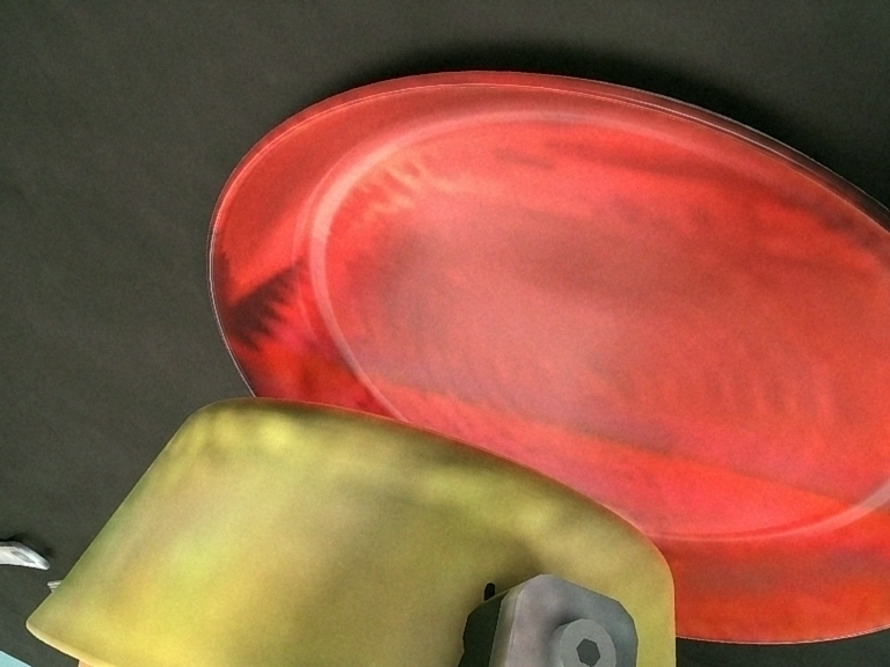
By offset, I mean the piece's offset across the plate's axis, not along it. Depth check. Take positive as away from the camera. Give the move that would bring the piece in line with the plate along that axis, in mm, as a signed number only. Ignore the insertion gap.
+17.0
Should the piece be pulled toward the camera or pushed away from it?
pushed
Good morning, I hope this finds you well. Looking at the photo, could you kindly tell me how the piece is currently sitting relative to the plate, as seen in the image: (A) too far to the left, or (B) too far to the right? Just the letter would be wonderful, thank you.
A
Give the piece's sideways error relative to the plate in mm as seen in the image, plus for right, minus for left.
-21.1 mm
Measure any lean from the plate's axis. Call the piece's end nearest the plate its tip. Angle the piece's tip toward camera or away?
away
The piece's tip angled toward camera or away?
toward
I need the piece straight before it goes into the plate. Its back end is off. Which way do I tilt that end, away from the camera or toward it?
Toward the camera.
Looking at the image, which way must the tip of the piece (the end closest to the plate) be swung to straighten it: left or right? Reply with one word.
right
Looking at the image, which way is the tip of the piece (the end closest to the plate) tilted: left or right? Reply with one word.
left
